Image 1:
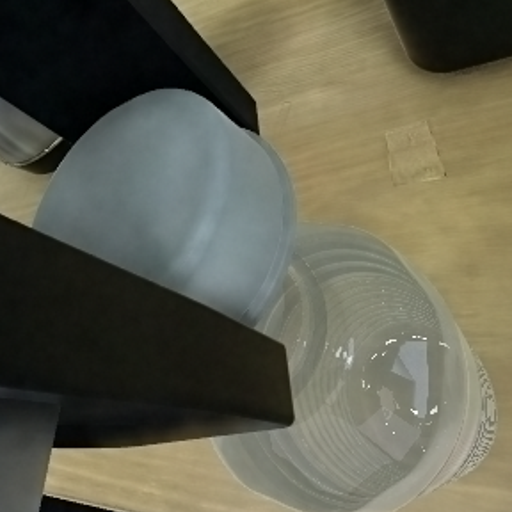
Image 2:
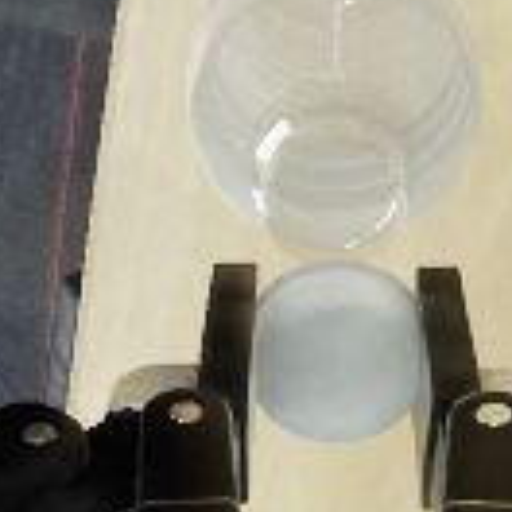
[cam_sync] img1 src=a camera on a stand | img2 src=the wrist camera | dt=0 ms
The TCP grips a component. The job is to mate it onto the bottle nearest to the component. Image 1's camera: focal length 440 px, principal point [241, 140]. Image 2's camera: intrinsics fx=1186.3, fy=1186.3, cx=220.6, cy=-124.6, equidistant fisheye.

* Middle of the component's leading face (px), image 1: [187, 235]
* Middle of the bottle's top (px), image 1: [235, 316]
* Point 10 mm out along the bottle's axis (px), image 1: [205, 303]
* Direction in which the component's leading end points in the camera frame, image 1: [0.53, 0.49, 0.69]
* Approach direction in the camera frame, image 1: [0.48, 0.50, 0.72]
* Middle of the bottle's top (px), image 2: [334, 189]
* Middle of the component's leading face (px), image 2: [336, 337]
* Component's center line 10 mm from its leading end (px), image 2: [336, 370]
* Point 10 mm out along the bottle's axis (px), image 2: [333, 216]
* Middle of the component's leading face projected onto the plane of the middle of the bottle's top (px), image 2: [337, 241]
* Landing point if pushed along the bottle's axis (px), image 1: [290, 298]

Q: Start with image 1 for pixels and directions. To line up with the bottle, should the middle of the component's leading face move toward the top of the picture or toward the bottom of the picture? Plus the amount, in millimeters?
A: 6.8 mm down

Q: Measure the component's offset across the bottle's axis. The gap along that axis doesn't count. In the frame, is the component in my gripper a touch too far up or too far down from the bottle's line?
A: up

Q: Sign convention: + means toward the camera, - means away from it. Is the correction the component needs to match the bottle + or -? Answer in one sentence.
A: The correction is -.

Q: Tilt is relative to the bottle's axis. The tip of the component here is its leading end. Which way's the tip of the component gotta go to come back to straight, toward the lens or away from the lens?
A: Away

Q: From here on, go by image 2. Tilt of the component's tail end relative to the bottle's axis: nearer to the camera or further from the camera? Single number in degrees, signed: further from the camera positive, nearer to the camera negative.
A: -4

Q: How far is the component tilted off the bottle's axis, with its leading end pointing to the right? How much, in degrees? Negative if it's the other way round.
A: -1
